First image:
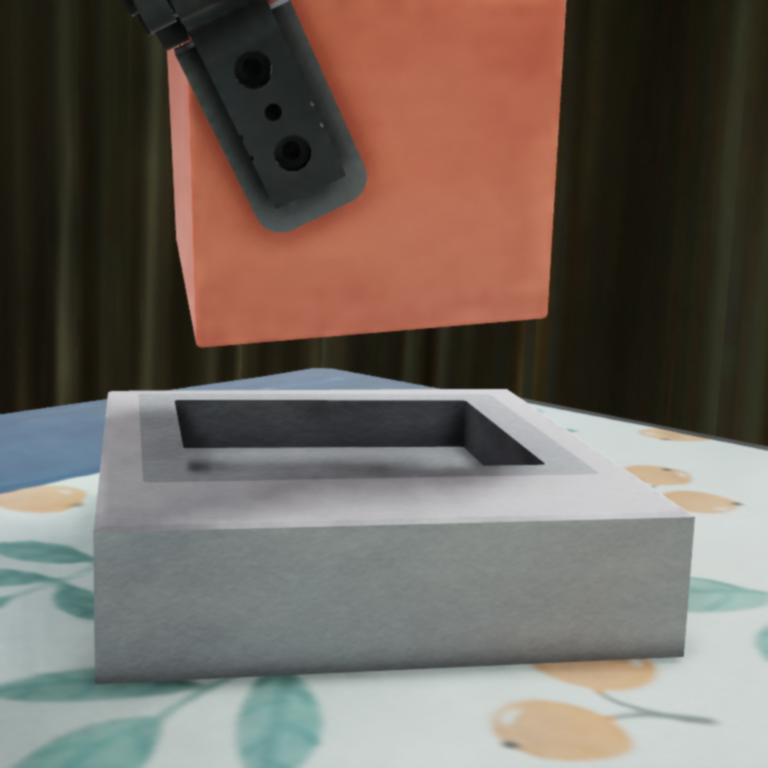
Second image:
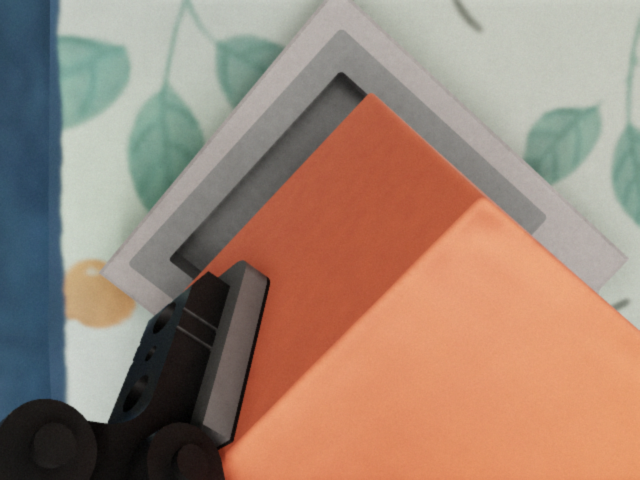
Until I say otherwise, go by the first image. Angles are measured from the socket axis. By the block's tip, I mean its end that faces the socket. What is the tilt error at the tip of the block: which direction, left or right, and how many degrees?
Right, 2.7°
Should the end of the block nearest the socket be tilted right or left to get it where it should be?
left
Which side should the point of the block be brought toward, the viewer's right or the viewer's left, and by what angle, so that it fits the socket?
The viewer's left, 2.7°
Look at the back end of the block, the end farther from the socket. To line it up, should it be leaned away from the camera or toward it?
Away
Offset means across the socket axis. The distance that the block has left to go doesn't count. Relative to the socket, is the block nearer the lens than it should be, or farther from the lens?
Nearer
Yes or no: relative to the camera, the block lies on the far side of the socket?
No
